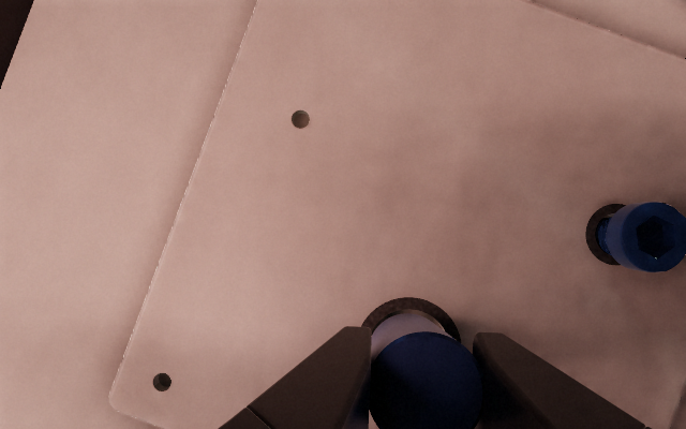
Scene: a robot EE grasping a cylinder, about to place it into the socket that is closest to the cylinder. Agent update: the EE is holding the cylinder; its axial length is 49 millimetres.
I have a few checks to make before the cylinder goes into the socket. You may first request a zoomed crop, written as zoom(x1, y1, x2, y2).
zoom(270, 209, 490, 429)
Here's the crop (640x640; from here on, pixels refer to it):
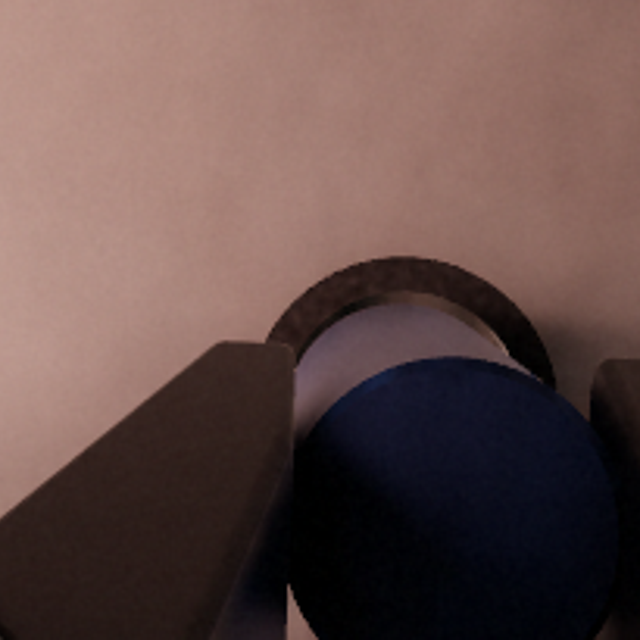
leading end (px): [400, 419]
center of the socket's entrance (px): [403, 412]
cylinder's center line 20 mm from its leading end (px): [418, 454]
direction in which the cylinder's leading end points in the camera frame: [0.04, 0.09, 1.00]
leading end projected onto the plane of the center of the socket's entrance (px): [396, 411]
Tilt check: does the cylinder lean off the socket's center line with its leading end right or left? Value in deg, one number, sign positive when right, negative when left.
1
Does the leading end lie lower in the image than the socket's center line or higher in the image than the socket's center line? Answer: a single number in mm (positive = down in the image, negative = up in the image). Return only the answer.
0
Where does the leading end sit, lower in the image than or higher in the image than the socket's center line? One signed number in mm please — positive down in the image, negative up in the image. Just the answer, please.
0
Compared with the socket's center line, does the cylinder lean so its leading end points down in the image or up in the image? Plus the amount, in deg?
4° down
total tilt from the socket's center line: 4°
